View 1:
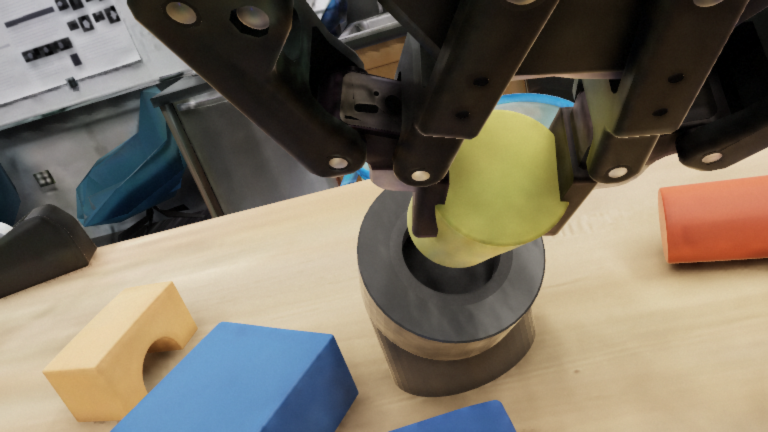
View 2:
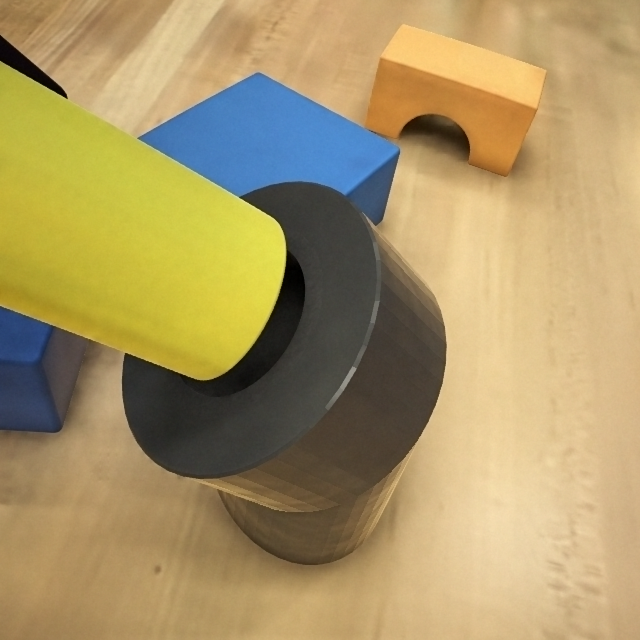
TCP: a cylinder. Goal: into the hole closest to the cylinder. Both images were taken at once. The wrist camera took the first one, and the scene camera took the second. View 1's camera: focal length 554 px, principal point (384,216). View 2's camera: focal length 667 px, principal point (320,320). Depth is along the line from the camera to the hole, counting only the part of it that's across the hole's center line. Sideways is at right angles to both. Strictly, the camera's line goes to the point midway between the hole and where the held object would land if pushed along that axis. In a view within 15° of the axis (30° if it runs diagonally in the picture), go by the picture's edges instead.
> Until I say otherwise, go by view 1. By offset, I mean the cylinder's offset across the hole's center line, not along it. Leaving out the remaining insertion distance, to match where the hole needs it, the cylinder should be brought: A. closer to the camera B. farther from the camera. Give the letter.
A
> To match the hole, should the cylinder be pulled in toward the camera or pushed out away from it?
Pulled in
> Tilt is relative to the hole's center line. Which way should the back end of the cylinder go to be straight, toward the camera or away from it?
Away from the camera, by 13.8°.
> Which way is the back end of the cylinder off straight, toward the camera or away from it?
Toward the camera, by 13.8°.
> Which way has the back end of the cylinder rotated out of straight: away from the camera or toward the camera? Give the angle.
Toward the camera, 13.8°
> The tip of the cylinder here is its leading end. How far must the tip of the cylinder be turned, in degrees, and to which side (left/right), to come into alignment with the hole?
5.7 degrees, right
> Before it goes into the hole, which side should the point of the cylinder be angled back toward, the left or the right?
It should be angled back toward the right.
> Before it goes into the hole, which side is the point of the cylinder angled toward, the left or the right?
It's angled toward the left.
